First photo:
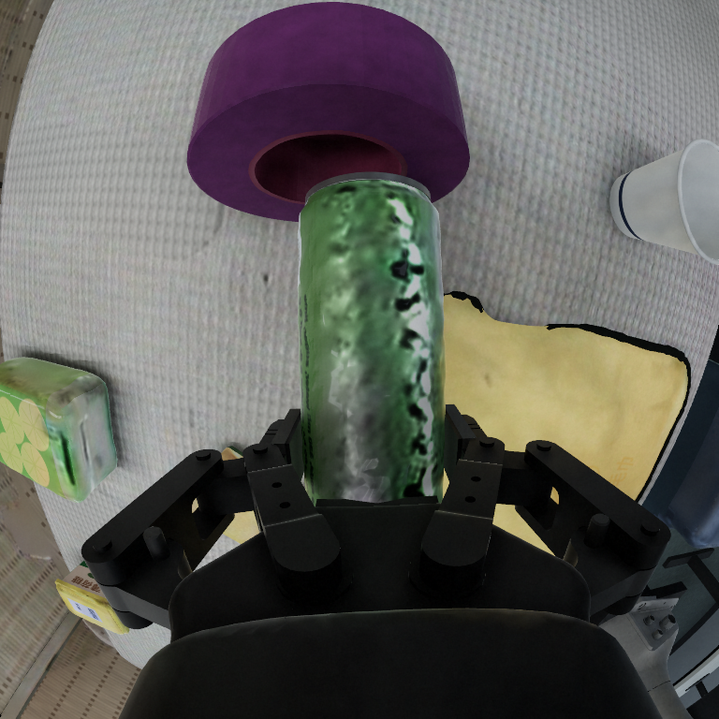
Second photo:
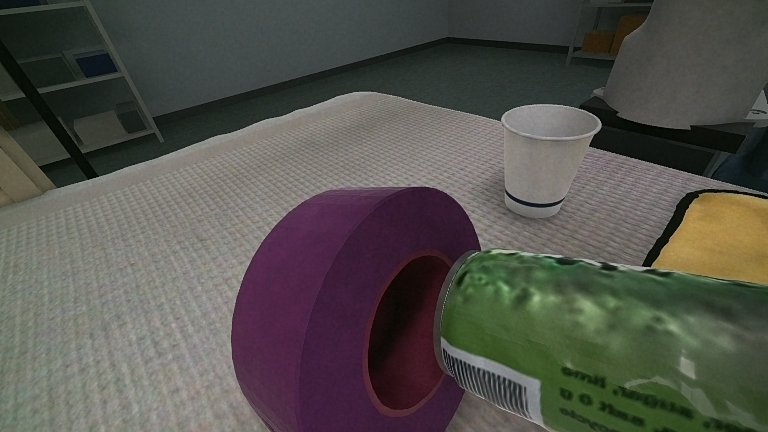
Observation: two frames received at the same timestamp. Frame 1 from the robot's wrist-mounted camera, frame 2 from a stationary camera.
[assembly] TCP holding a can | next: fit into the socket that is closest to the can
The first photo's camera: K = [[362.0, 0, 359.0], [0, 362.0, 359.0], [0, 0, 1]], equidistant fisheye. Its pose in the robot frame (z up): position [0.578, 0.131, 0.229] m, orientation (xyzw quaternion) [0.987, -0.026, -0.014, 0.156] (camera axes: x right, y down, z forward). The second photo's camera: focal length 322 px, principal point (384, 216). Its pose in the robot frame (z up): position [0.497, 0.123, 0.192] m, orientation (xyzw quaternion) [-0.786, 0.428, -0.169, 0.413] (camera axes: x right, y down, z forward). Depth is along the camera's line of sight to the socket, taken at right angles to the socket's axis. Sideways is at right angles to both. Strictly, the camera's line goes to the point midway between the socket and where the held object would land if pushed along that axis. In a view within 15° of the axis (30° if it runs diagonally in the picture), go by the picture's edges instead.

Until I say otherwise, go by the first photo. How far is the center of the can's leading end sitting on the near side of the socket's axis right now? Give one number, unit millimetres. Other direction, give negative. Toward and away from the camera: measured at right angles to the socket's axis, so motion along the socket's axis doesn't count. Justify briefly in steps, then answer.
The first photo: leading end at (367, 200), socket at (328, 175)
The second photo: leading end at (467, 311), socket at (421, 330)
Let g be the gap along the axis, d the offset away from the first photo's camera, and s the offset to the right in the first photo
s ≈ 16.6 mm
In the first photo it looks 10.4 mm out along the axis: 0.87 g + 0.48 d - 0.03 s = 10.4
In the second photo it looks -13.4 mm across the axis (down is positive): 0.59 d - 0.81 s = -13.4
Solving: g = 12.5 mm, d = 0.1 mm
Answer: -0.1
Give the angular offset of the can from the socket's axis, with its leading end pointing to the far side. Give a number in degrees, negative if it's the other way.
-1
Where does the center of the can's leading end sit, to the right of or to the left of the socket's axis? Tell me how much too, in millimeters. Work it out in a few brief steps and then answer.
Leading end at (367, 200), socket at (328, 175)
Gap along the axis ≈ 12.4 mm
Pushed straight in, it lands at (367, 174)
Its miss has a component of 39.2 px right
Scale that way ≈ 2.36 px/mm
Offset = 39.2 / 2.36 = 16.6 mm
Answer: Right, 16.6 mm
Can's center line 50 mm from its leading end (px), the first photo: (371, 318)
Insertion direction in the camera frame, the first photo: [-0.02, -1.00, 0.00]
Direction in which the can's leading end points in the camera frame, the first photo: [-0.02, -1.00, -0.03]
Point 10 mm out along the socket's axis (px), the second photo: (442, 337)
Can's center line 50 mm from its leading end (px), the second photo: (611, 353)
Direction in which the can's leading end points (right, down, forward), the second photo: [-0.74, -0.07, 0.67]
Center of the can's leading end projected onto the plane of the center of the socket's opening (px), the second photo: (442, 304)
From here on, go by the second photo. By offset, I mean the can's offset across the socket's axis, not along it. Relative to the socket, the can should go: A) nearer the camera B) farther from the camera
A
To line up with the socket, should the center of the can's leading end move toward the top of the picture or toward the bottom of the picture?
Down
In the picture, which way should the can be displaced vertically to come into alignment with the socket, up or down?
Down
